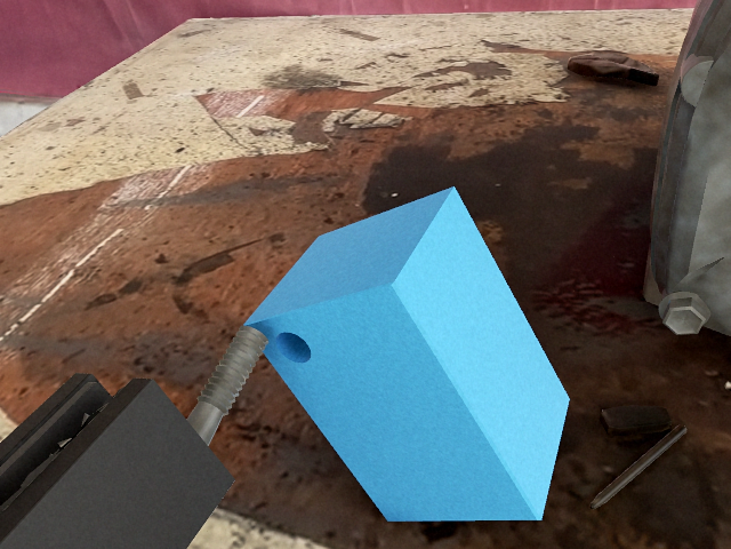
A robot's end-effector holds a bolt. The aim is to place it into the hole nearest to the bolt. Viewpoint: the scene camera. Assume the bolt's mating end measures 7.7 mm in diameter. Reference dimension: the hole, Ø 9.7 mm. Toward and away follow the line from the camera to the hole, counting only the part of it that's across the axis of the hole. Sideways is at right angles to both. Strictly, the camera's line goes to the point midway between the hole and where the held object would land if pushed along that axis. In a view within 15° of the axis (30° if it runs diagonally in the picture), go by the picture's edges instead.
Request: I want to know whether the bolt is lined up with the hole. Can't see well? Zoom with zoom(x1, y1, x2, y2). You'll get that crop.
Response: zoom(150, 289, 410, 549)
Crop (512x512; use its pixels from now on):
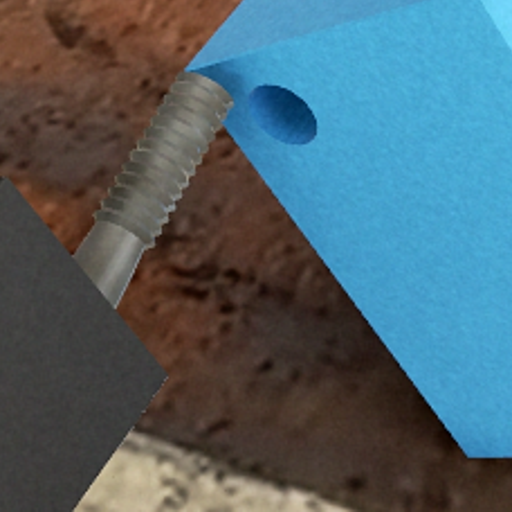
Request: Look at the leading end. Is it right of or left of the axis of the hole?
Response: Left
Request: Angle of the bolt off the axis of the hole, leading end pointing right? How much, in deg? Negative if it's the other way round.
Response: -8
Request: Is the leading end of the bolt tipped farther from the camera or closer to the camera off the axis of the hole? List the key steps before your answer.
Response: If it were straight, the bolt would be seen about 53° from end-on
It's seen about 68° from end-on
Its back end leans 68 - 53 = 15° farther from the camera, so its leading end points closer to the camera
Answer: Closer
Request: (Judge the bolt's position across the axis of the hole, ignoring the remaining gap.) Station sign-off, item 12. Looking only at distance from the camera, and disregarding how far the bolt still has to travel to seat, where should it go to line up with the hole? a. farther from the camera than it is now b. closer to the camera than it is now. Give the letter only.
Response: a
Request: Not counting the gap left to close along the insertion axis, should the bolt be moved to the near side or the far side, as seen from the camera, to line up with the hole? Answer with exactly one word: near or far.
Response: far
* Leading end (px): (204, 90)
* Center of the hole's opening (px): (282, 115)
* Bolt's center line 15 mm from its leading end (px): (142, 197)
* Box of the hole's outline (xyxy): [247, 84, 317, 145]
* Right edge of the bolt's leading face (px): (233, 107)
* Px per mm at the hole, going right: 8.1
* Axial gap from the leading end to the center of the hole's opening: 4.9 mm
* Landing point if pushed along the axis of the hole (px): (225, 65)
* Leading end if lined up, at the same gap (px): (263, 141)
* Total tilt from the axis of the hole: 16°
